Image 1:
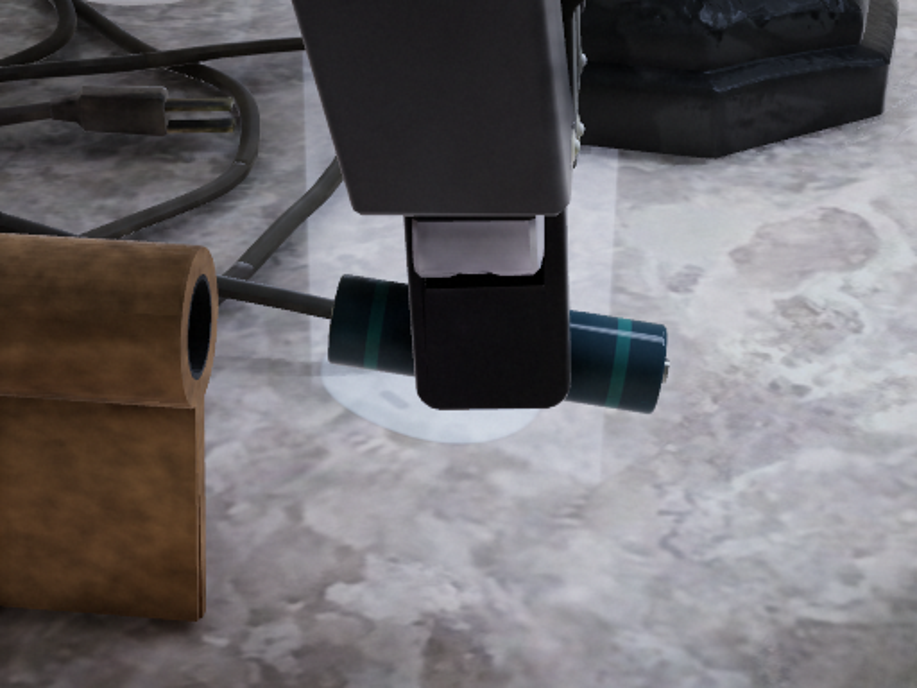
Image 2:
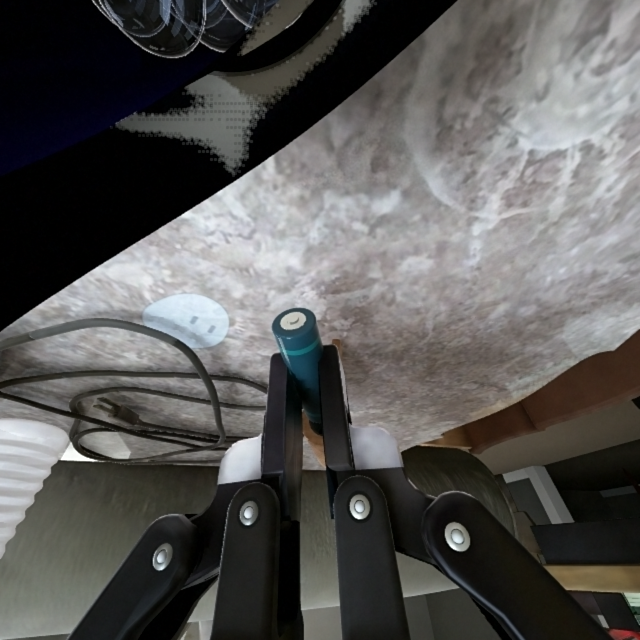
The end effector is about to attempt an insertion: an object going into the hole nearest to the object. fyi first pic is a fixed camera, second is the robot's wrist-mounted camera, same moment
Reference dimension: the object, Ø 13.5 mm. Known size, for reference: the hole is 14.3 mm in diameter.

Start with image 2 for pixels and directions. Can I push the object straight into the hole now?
No. Swing the object's back end 7 degrees nearer to the camera, pivoting on its leading end. Shift the object 3.4 mm further from the camera. Then push it straight in.
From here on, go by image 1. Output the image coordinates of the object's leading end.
(332, 318)
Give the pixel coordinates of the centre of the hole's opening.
(199, 327)
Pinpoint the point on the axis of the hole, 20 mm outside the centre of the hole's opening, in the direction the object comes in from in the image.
(330, 335)
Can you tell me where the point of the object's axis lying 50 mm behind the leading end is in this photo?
(664, 370)
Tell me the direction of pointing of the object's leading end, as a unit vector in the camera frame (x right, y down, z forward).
[-0.99, -0.16, 0.00]
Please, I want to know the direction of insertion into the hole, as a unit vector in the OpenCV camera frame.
[-0.99, -0.06, 0.09]
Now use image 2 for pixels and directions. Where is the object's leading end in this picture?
(320, 408)
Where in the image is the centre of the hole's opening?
(325, 419)
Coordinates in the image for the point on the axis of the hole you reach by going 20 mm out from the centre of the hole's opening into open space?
(319, 401)
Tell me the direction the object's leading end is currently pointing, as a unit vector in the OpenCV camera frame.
[0.17, 0.74, 0.65]
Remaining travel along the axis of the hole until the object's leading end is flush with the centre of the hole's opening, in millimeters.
20.4 mm
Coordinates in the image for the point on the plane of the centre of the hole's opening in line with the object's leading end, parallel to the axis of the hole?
(326, 426)
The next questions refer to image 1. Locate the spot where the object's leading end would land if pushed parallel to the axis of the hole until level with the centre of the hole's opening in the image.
(197, 309)
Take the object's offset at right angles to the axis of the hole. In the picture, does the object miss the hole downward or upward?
It misses upward in the picture.
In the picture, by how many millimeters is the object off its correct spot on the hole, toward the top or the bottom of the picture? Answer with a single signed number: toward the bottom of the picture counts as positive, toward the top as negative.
-2.6 mm
